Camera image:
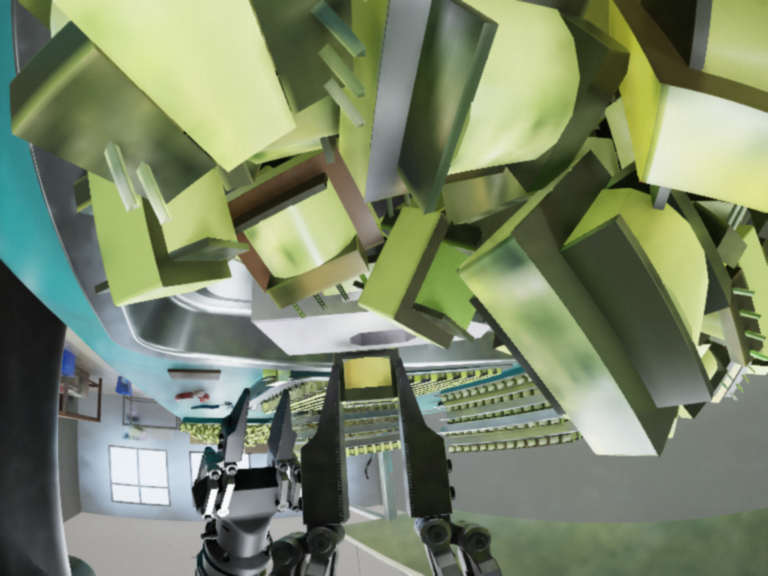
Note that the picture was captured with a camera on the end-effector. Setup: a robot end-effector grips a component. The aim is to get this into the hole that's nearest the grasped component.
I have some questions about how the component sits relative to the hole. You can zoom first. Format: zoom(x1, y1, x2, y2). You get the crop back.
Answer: zoom(270, 270, 470, 470)
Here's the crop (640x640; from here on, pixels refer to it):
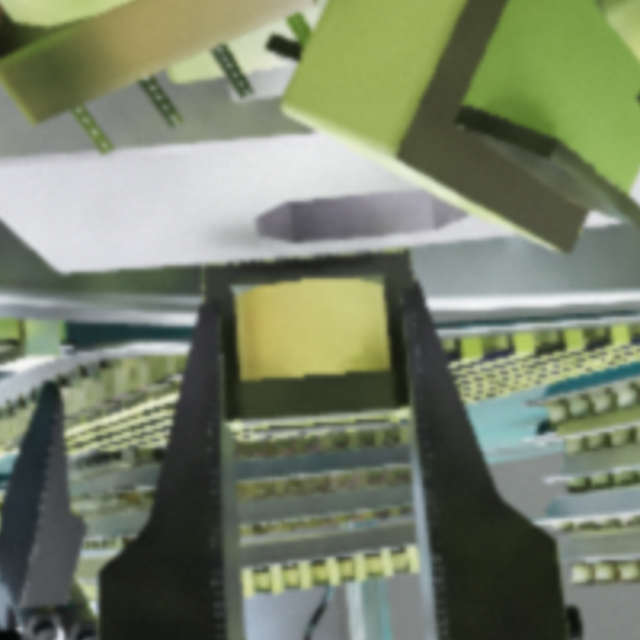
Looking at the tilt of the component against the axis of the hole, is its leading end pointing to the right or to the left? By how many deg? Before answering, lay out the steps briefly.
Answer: Leading end at (307,264)
10 mm back along its center line: (313,347)
If it were straight, that would be at (314,347)
The difference has a component of 0.9 px to the left
At about 8.57 px/mm, that's 0.9 / 8.57 = 0.1 mm
Its tail end leans asin(0.1 / 10) = 1° that way, so its leading end points to the right
=> 1° right
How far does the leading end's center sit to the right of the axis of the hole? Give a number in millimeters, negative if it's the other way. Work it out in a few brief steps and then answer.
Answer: Leading end at (307,264), hole at (365,217)
Gap along the axis ≈ 3.9 mm
Pushed straight in, it lands at (304,233)
Its miss has a component of 61.8 px to the left
Scale that way ≈ 8.49 px/mm
Offset = 61.8 / 8.49 = 7.3 mm
=> -7.3
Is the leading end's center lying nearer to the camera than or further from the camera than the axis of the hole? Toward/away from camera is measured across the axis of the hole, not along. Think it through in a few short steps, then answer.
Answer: Leading end at (307,264), hole at (365,217)
Gap along the axis ≈ 3.9 mm
Pushed straight in, it lands at (304,233)
Its miss has a component of 10.2 px further from the camera
Scale that way ≈ 2.07 px/mm
Offset = 10.2 / 2.07 = 4.9 mm
=> further
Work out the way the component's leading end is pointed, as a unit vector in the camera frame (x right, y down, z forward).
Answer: [-0.09, -0.91, 0.40]
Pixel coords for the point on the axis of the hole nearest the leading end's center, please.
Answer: (368,250)
